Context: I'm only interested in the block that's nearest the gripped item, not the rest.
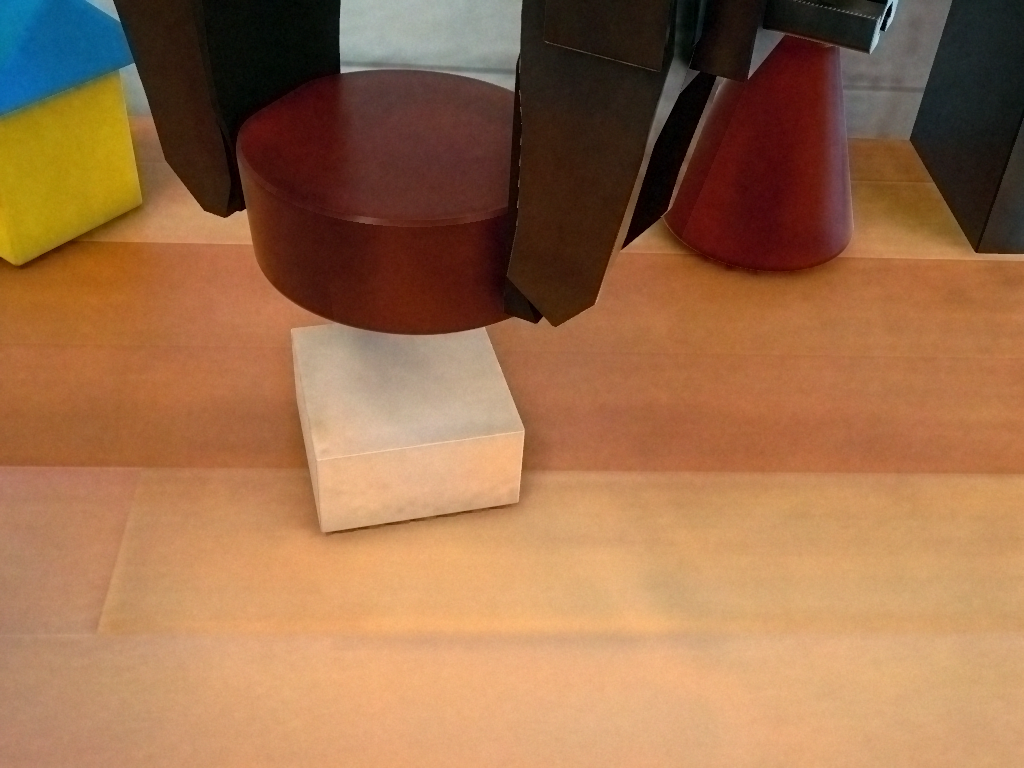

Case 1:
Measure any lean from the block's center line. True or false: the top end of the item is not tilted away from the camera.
False

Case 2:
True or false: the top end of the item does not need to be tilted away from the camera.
True

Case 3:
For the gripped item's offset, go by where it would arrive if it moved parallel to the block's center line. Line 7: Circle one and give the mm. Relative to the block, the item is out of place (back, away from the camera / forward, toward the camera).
Forward, toward the camera, 4 mm

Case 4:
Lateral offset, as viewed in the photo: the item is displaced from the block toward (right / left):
Right

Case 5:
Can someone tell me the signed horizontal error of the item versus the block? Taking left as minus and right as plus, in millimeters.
+1 mm
